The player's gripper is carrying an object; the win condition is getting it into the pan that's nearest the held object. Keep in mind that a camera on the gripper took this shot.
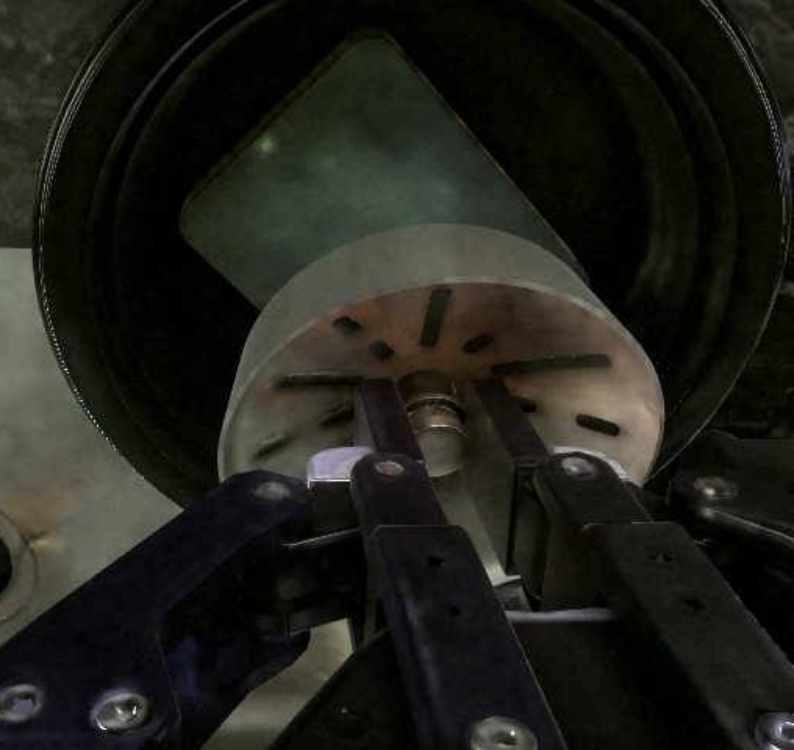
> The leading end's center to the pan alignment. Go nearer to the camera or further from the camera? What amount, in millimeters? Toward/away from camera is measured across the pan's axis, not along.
nearer, 7 mm
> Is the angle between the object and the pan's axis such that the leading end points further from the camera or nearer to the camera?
nearer
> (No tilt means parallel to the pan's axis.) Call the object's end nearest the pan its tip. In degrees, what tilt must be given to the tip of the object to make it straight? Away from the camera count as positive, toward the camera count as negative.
+8.7°
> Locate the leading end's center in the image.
(420, 385)
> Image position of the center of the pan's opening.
(404, 305)
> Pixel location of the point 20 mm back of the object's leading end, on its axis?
(435, 450)
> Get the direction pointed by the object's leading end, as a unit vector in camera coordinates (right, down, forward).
[-0.03, -0.63, 0.78]
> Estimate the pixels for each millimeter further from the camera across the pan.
3.8
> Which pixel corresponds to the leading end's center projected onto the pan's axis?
(414, 359)
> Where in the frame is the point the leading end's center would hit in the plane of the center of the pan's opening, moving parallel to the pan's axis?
(409, 329)
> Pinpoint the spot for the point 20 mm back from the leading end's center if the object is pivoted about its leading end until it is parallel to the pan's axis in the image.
(431, 439)
